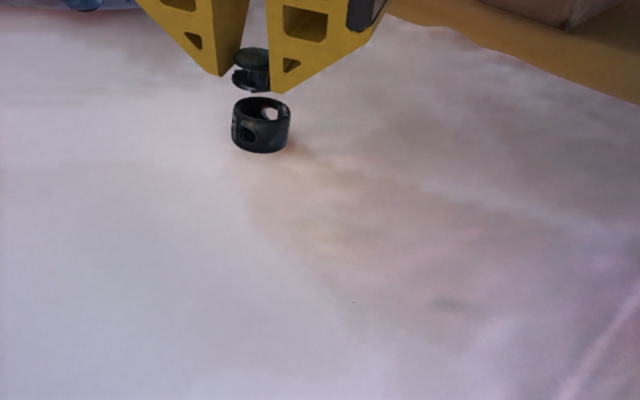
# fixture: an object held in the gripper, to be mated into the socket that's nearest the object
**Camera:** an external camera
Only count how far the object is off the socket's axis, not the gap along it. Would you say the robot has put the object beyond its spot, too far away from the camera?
Yes
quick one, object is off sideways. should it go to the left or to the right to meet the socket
to the right
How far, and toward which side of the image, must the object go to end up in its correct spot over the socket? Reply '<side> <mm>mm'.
right 2.7mm
